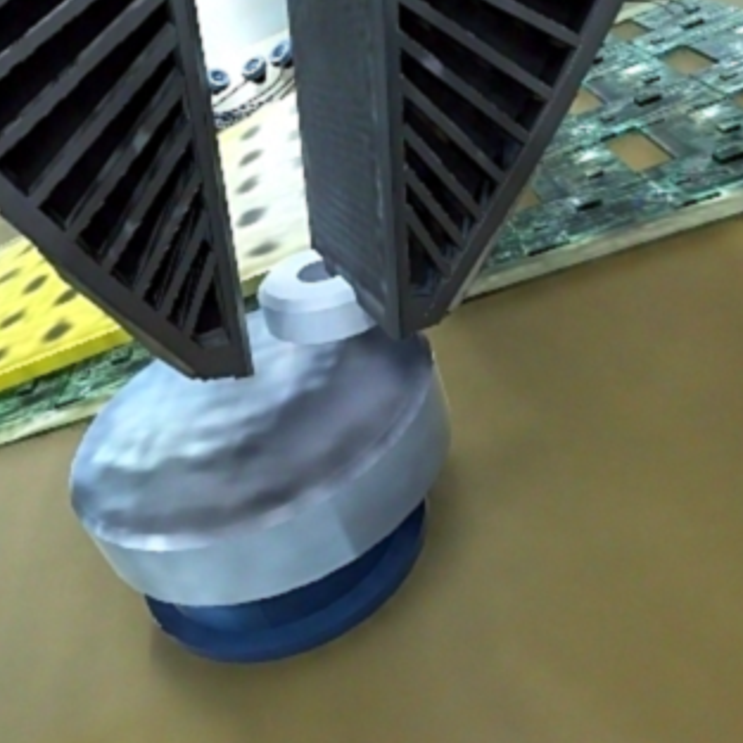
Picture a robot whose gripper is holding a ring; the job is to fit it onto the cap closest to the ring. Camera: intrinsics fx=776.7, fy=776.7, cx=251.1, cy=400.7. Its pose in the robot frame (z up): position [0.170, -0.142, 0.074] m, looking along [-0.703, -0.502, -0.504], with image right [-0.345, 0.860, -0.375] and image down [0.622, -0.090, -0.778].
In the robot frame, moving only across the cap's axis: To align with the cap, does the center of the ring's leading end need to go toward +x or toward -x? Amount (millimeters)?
+x, 9 mm

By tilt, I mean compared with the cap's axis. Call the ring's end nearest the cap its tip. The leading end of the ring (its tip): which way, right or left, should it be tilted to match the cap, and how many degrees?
Right, 7°

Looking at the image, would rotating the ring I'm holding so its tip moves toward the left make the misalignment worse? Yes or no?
Yes

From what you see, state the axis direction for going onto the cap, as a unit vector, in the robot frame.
[0.00, 0.00, -1.00]

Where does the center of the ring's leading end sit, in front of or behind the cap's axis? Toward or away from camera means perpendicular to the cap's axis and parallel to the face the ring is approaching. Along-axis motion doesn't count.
behind

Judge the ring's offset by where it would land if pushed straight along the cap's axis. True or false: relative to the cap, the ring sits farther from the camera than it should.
True

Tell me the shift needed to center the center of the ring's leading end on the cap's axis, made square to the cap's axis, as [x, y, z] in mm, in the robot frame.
[9.2, -11.2, 0.0]

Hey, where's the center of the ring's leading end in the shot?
(331, 308)

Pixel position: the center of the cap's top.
(238, 399)

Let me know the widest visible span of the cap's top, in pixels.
395 px

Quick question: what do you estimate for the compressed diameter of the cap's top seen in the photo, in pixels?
199 px

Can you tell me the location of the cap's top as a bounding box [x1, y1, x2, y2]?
[66, 293, 430, 543]

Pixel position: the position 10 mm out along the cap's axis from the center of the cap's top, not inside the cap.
(204, 330)

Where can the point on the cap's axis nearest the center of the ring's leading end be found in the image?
(222, 365)

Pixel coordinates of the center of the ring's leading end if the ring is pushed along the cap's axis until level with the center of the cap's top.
(345, 343)
